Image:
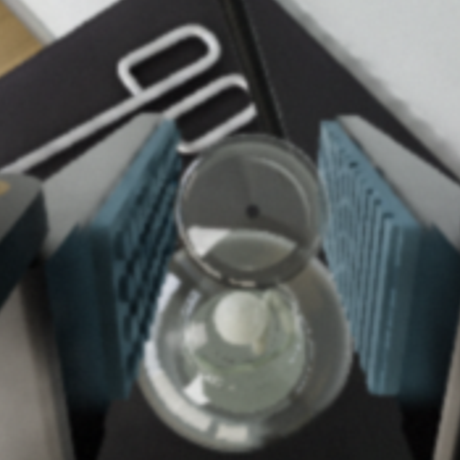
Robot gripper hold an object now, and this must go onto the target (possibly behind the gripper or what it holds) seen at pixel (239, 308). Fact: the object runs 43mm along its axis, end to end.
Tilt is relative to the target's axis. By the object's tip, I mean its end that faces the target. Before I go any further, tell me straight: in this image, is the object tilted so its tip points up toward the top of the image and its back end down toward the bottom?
Yes
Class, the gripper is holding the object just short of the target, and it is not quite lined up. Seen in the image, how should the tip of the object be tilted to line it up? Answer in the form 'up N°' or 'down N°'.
down 19°
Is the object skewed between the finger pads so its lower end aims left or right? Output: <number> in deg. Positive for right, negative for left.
0
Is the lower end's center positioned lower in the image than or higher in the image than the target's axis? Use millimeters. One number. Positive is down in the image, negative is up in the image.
-9.8
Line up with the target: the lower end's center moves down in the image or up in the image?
down
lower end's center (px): [250, 217]
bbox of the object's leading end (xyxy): [172, 139, 326, 294]
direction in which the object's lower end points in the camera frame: [-0.05, -0.05, 1.00]
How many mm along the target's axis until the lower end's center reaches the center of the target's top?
Can't tell exactly when looking along the axis: about 47 to 66 mm. A side view would settle it.
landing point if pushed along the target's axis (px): [250, 278]
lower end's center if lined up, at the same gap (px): [234, 259]
